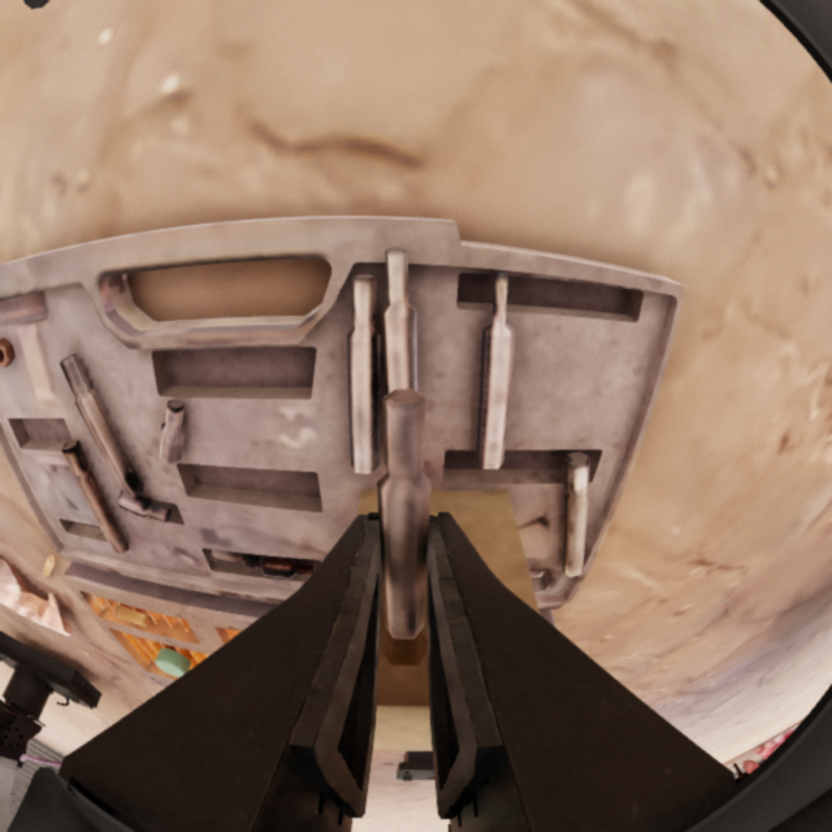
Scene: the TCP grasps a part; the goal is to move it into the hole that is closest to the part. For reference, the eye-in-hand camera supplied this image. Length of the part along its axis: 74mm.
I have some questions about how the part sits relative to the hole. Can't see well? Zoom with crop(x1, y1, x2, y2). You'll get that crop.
crop(310, 520, 490, 700)
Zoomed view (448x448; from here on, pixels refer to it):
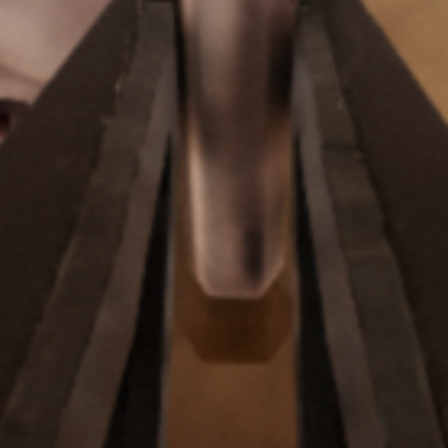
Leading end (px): (235, 266)
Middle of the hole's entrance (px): (236, 313)
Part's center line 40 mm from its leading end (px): (234, 29)
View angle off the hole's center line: 28°
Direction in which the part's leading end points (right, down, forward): [-0.02, 0.88, 0.48]
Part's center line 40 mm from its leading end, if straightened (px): (236, 38)
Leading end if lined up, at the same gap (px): (236, 290)
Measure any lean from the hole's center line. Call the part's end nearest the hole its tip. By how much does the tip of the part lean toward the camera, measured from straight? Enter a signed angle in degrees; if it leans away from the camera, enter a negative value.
2°
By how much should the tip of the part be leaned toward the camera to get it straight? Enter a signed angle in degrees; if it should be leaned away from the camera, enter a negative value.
-2°
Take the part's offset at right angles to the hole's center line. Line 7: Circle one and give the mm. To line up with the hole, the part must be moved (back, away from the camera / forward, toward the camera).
Forward, toward the camera, 3.4 mm
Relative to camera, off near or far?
Far
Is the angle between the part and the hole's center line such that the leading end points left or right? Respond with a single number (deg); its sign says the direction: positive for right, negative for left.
0
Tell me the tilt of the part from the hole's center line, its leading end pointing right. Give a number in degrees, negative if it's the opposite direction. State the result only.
0
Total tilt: 2°
